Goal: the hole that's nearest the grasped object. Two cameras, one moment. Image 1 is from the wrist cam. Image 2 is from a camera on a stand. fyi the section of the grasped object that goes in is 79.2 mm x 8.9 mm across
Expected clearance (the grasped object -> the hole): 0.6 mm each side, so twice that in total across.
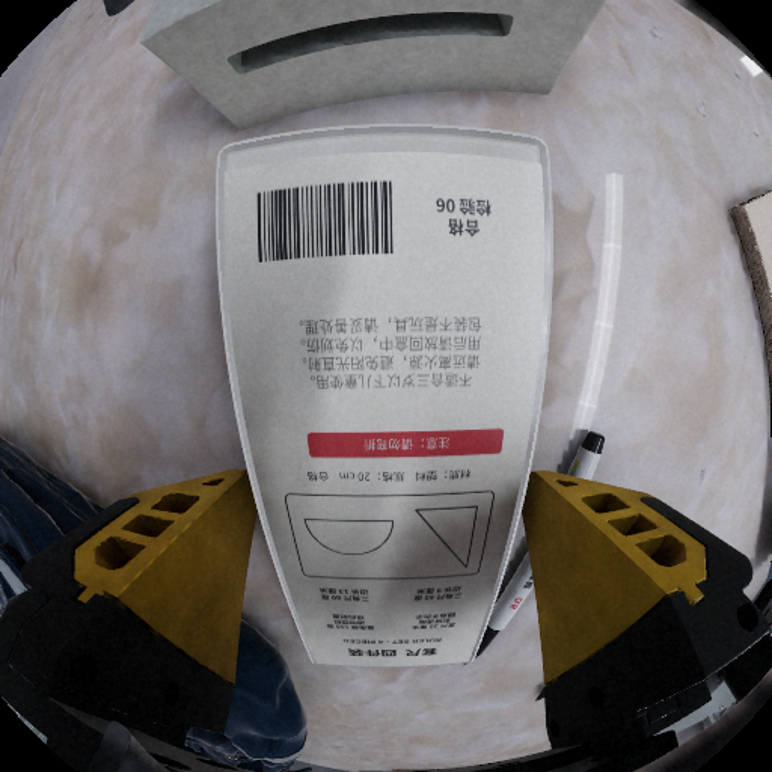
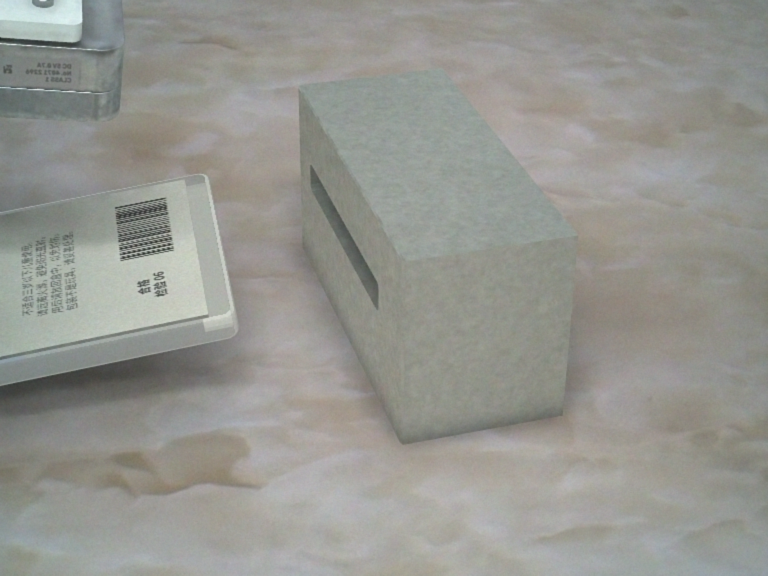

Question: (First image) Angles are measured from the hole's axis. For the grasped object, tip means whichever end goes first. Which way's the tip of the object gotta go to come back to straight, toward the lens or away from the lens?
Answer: Away
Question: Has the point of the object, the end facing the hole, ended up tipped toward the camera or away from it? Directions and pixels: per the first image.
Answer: Toward the camera
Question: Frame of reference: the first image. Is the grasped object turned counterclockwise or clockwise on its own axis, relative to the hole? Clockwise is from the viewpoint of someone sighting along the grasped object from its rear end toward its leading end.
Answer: Clockwise
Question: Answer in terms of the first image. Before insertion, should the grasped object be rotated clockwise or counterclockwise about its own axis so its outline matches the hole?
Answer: Counterclockwise
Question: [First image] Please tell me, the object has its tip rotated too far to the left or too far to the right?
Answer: Too far to the right.
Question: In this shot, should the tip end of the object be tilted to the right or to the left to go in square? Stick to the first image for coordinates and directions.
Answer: It should be tilted to the left.
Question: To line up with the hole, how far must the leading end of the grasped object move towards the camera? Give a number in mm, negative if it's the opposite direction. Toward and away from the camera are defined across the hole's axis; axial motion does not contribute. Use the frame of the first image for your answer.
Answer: -0.3
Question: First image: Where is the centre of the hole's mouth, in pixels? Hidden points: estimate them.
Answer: [368, 30]
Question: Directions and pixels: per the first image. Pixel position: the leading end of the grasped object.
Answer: [382, 128]
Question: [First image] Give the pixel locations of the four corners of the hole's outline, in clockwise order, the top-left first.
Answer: [224, 58], [514, 15], [508, 37], [239, 75]
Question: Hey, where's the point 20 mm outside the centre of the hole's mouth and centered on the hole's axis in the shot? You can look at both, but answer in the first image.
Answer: [375, 76]
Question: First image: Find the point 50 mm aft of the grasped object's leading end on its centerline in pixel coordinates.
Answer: [386, 334]
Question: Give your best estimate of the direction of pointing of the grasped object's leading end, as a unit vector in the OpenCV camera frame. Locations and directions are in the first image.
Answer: [-0.02, -0.95, -0.32]
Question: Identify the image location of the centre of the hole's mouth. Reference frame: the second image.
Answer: [342, 233]
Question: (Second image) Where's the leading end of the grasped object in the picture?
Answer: [224, 248]
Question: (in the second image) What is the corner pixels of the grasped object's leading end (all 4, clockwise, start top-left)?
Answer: [209, 171], [213, 193], [241, 336], [236, 313]
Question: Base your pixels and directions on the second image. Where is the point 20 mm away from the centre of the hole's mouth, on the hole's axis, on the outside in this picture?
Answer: [280, 242]
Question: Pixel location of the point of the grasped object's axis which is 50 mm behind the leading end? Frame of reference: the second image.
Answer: [63, 281]
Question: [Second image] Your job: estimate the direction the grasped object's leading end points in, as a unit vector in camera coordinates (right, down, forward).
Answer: [0.98, -0.20, 0.09]
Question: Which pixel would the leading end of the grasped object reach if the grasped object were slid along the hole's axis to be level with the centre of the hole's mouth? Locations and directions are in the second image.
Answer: [341, 231]
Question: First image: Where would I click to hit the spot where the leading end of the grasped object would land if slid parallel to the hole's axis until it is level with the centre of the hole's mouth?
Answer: [367, 29]
